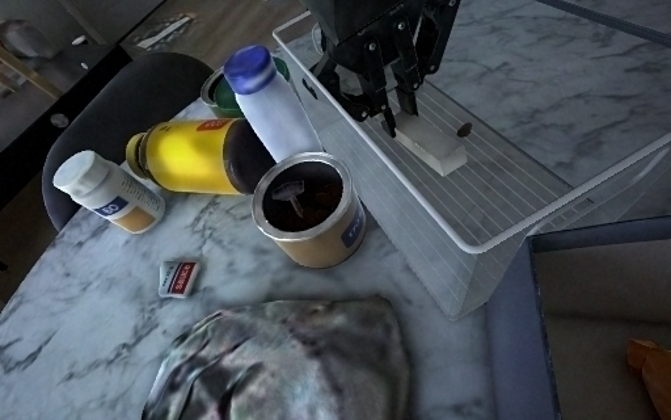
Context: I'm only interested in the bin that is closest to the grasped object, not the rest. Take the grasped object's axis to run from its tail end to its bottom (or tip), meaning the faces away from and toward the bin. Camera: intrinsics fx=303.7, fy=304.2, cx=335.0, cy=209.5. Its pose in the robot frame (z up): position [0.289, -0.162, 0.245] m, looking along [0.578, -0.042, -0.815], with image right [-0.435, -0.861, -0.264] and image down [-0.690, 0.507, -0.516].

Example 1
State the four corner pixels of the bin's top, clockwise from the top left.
x=313, y=133, x=417, y=73, x=618, y=220, x=451, y=324
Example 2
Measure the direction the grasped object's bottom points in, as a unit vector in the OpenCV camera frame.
[0.43, 0.63, 0.64]
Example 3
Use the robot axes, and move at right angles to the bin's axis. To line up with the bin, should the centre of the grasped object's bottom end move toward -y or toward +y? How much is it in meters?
0.001 m +y
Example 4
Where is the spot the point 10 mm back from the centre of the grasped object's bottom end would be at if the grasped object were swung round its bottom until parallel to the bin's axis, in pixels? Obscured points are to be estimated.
x=423, y=138
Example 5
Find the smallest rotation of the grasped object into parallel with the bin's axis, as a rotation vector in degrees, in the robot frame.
[5, -15, 0]
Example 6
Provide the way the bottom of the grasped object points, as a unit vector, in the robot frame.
[-0.26, -0.08, -0.96]
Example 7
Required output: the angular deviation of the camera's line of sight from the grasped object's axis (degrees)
53
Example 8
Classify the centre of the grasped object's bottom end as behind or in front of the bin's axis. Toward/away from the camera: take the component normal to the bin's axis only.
Behind
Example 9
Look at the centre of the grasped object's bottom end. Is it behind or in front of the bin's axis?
Behind
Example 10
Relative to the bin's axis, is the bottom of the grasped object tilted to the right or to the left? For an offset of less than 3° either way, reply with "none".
Right
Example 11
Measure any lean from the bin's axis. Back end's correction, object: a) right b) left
a
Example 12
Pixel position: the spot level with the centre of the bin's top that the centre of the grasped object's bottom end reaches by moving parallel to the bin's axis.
x=424, y=160
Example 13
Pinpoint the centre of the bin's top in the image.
x=429, y=166
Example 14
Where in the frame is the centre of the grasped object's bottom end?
x=424, y=146
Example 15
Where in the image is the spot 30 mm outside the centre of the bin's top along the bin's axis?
x=429, y=144
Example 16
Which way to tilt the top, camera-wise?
Toward the camera.
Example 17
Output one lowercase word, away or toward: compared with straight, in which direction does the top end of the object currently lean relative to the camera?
away
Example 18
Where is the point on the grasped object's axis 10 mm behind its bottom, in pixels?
x=421, y=137
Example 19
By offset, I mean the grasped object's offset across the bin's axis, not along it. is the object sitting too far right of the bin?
no
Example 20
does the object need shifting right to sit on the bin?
yes
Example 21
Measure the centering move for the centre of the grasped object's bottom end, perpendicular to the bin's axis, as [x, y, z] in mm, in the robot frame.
[-9.5, 1.0, 0.0]
